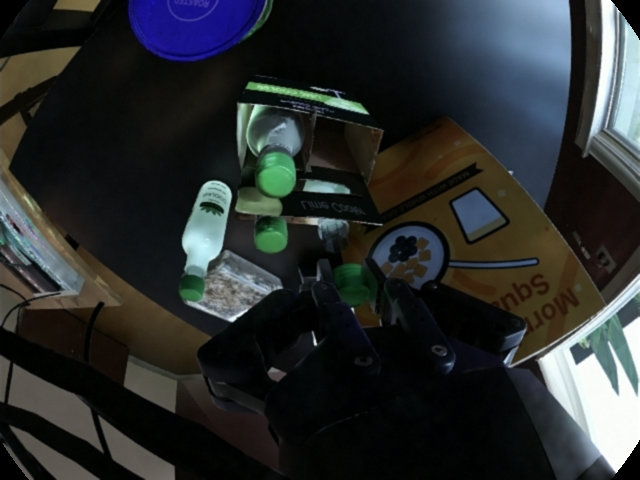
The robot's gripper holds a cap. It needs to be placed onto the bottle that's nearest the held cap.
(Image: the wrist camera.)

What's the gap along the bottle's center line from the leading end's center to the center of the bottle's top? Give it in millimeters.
38 mm
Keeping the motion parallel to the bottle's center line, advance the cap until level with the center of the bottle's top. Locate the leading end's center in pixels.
(338, 234)
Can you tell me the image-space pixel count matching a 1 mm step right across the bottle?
1.3
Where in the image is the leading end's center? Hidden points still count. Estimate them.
(347, 275)
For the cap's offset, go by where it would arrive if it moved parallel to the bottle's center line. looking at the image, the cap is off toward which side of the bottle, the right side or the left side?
the right side
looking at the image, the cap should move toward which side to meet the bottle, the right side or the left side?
the left side
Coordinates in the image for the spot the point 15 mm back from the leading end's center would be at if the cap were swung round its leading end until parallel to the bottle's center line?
(351, 295)
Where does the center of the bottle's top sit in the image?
(336, 244)
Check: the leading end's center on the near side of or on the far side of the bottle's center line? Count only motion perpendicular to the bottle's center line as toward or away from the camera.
Near side
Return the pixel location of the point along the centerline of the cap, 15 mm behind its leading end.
(351, 294)
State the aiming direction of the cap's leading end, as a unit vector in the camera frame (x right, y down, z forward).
[-0.08, -0.67, 0.74]
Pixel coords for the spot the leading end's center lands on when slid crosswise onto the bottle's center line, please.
(345, 285)
